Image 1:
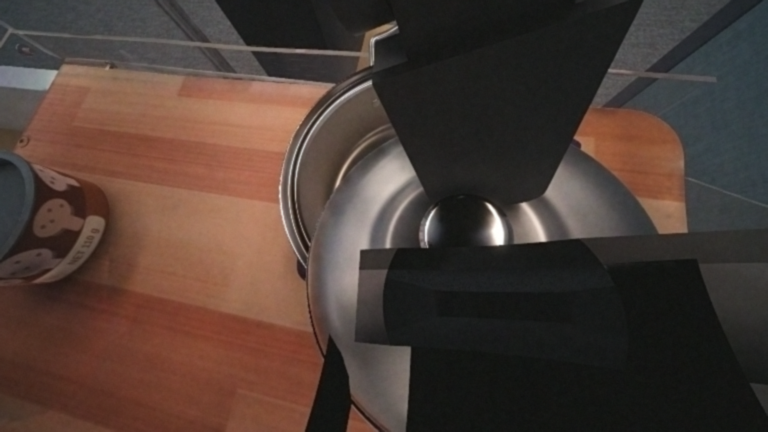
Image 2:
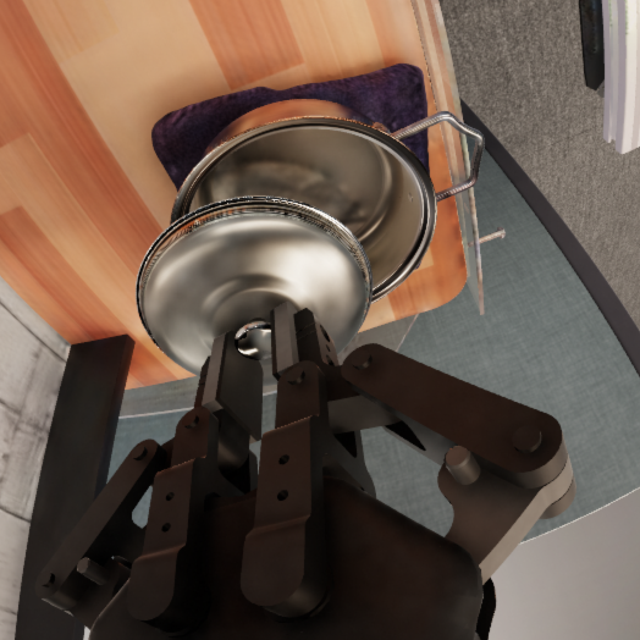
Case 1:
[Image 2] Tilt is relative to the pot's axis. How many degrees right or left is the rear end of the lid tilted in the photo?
3° right.

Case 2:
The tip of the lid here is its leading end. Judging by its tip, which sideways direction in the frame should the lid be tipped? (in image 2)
Right

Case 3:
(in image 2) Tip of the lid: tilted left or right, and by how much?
Left by 3°

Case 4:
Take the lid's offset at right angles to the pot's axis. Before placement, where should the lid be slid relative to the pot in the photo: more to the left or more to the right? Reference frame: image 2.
It should be slid more to the right.

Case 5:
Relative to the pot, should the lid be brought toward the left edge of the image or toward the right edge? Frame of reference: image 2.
It should be brought toward the right edge.

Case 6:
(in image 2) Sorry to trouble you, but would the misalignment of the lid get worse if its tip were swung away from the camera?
Yes

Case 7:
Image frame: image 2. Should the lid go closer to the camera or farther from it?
Closer

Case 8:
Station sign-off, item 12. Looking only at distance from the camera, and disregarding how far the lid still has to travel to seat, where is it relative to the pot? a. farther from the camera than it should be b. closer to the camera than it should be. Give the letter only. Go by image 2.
a
